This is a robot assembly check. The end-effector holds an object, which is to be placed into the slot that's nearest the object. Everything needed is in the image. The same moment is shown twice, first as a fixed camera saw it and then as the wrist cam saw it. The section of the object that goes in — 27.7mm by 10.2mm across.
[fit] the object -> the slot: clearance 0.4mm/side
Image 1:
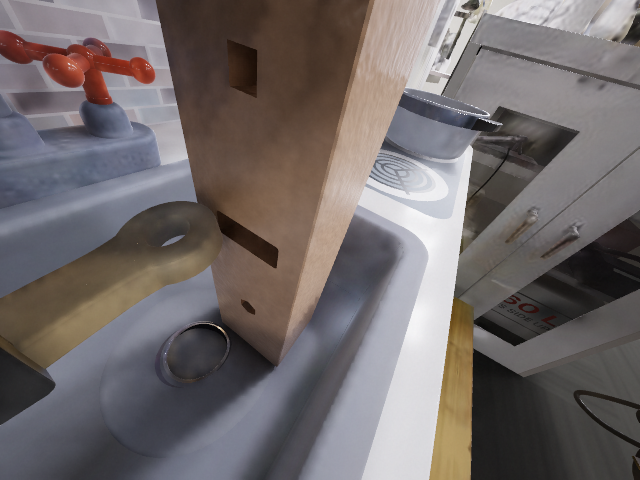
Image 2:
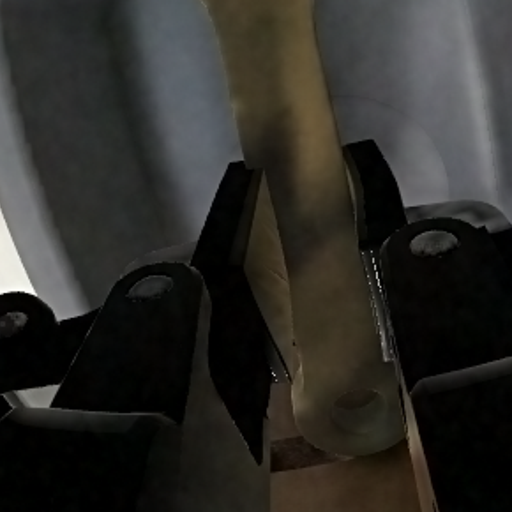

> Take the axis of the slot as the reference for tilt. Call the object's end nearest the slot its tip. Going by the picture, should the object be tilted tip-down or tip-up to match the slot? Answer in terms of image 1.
tip-down

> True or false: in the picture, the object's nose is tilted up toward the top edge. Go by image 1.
True

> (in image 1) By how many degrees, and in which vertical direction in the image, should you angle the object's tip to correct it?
4° down

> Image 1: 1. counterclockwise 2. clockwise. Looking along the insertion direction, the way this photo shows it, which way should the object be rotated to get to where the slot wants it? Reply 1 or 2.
2

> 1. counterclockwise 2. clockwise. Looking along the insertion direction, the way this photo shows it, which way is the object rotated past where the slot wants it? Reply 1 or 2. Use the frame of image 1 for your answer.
1

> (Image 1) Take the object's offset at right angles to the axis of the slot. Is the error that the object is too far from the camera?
Yes

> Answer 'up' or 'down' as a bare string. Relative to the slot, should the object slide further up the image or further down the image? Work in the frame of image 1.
down

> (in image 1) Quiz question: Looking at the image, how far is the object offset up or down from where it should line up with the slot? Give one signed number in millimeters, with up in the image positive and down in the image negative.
+13.3 mm

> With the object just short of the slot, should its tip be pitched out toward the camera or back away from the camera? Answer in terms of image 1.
Back away from the camera

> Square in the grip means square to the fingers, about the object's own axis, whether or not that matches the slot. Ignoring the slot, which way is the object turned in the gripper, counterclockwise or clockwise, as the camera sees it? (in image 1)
It's turned counterclockwise in the gripper.
